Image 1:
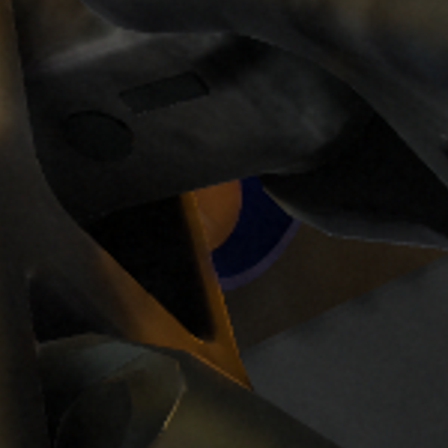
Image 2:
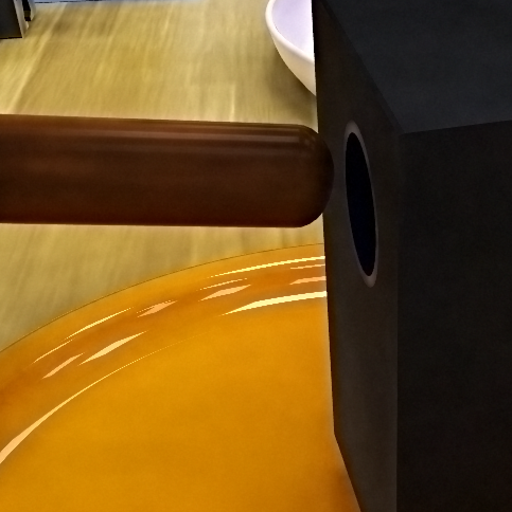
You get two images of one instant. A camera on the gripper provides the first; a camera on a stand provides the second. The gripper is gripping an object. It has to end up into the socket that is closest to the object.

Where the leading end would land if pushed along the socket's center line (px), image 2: [360, 174]
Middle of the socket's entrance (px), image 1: [247, 201]
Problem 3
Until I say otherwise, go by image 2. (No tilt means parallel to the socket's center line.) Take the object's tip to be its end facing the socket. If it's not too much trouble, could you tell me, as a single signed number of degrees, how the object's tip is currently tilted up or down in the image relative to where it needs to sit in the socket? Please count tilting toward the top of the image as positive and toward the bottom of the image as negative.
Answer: -9.6°
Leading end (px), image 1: [218, 220]
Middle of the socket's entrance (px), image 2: [360, 206]
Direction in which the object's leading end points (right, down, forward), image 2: [0.98, -0.01, 0.21]
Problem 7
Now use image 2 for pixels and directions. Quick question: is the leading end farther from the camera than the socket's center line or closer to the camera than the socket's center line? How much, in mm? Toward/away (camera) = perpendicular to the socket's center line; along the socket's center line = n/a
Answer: 3.2 mm closer
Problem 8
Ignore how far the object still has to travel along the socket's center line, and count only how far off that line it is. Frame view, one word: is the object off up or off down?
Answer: up
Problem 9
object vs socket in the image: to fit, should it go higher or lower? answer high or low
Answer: low
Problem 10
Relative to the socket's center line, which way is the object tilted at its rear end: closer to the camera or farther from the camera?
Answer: Farther
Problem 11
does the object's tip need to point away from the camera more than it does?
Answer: yes
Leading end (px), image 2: [334, 177]
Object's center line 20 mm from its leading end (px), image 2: [172, 172]
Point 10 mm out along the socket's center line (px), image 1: [182, 144]
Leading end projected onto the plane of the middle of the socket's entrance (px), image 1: [241, 240]
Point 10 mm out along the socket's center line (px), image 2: [285, 216]
